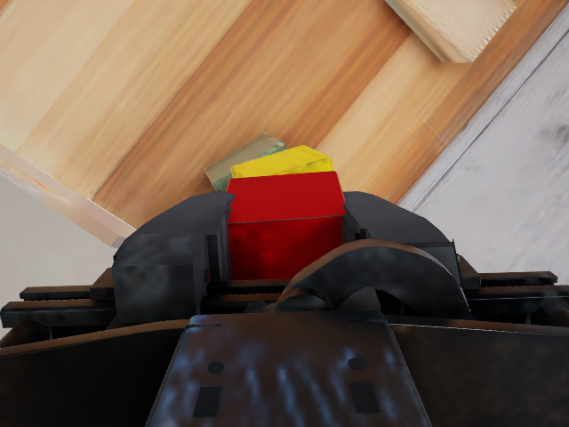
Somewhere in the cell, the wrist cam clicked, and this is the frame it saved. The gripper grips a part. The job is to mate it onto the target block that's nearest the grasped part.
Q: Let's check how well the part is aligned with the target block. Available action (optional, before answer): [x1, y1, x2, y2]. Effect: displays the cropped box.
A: [140, 50, 440, 350]
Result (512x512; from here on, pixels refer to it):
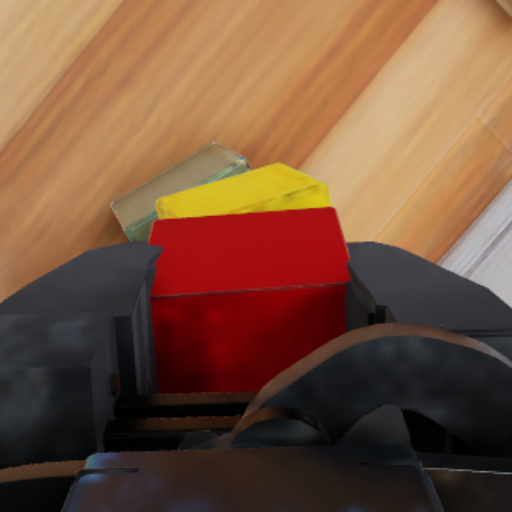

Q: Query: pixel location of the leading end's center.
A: (250, 290)

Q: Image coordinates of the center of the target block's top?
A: (274, 279)

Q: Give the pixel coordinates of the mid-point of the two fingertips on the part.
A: (250, 321)

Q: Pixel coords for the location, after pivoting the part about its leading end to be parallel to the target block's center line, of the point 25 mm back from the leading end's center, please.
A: (298, 341)

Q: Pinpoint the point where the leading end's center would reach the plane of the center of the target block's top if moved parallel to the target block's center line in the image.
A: (230, 270)

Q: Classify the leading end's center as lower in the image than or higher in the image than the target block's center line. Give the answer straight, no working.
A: Higher

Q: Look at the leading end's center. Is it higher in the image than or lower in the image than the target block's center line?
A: Higher

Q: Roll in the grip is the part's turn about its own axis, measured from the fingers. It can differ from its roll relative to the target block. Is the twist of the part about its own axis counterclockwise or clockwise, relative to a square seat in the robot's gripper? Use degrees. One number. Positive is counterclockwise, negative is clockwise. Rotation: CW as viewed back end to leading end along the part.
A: +3

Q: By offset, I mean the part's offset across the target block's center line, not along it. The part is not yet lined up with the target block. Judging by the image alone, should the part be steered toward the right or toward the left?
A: Toward the right

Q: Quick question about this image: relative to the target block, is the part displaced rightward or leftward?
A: It's displaced leftward.

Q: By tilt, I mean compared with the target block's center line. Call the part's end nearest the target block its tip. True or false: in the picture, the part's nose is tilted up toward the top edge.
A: True

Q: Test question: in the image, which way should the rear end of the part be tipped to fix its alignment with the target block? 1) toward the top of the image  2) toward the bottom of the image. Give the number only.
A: 1

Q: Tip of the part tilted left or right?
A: Right

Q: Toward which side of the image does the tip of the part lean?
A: Right

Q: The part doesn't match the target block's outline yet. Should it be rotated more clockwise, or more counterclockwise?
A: It should be rotated more counterclockwise.
